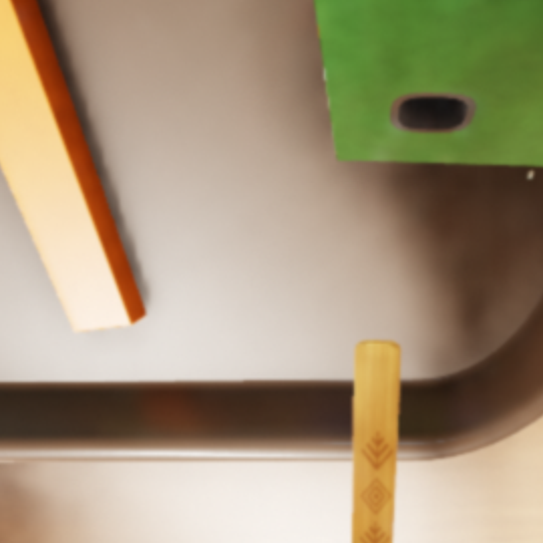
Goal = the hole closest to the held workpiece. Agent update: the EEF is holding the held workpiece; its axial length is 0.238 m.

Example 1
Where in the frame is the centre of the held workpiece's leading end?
(377, 341)
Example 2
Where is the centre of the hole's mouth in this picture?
(432, 114)
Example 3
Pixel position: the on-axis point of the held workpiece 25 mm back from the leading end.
(373, 508)
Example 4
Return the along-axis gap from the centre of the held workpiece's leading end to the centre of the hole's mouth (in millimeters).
23.1 mm
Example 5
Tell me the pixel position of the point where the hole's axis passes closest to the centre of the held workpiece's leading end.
(418, 338)
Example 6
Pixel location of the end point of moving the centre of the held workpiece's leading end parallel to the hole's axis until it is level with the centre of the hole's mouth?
(384, 145)
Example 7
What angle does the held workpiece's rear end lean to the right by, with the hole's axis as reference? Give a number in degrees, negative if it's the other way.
0
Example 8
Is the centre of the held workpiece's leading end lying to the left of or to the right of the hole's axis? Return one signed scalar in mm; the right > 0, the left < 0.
-5.6
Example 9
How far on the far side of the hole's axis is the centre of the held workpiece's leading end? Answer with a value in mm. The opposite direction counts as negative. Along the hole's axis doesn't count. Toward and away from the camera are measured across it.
8.8
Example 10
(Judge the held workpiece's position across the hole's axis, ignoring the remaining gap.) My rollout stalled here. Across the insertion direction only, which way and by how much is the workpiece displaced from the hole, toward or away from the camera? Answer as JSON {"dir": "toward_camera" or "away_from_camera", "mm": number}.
{"dir": "away_from_camera", "mm": 8.8}
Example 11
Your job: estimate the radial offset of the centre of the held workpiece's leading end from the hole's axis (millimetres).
10.4 mm
